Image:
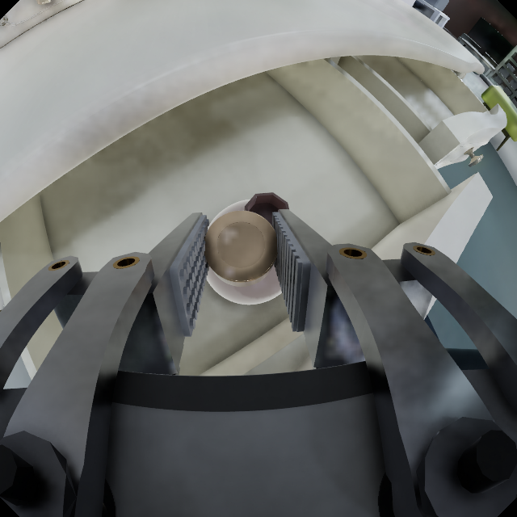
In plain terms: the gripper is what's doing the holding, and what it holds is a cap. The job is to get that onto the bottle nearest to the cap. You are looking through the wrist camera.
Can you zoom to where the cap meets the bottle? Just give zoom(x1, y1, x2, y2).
zoom(170, 180, 410, 420)
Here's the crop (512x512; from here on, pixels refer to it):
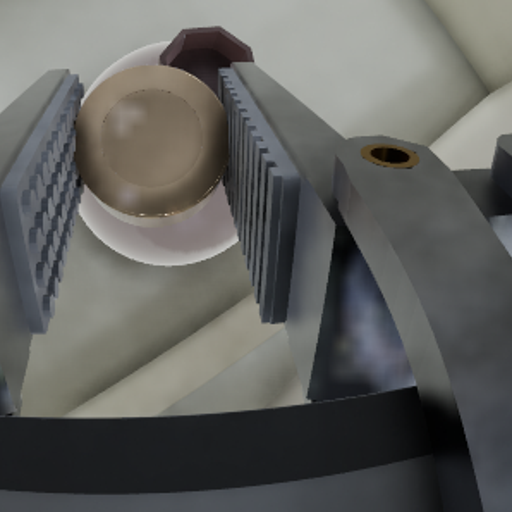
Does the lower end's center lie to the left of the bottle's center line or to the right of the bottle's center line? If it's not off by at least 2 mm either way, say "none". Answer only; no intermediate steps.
Left
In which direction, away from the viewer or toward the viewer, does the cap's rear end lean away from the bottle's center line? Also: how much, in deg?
1.8° toward
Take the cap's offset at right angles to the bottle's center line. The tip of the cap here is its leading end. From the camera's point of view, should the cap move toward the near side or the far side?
Toward the far side.
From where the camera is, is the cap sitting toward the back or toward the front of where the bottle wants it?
front
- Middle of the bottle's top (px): (209, 69)
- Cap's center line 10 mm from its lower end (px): (152, 143)
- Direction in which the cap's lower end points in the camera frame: [-0.04, 0.23, 0.97]
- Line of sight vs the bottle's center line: 26.5°
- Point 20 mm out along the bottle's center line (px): (226, 27)
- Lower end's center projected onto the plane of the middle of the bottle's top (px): (152, 162)
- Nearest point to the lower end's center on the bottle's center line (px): (212, 61)
